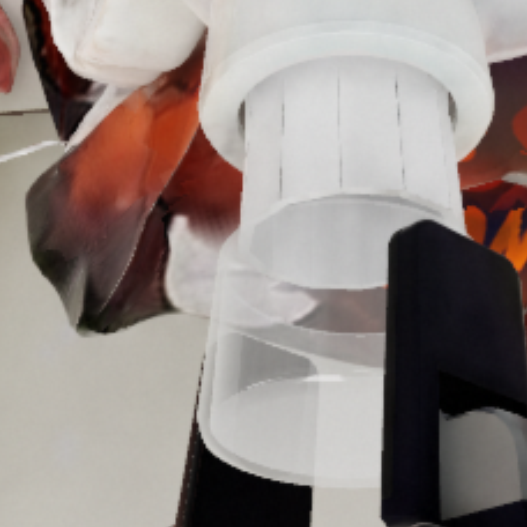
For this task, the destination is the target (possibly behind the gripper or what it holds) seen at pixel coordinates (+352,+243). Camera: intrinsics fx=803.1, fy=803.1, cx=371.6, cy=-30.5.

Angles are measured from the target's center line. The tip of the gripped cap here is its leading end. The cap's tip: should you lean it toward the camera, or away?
toward
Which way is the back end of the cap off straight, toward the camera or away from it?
Toward the camera, by 5°.
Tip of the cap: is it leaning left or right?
Right.
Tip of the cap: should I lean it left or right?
Left.
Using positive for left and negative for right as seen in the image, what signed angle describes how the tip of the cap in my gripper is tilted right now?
-4°
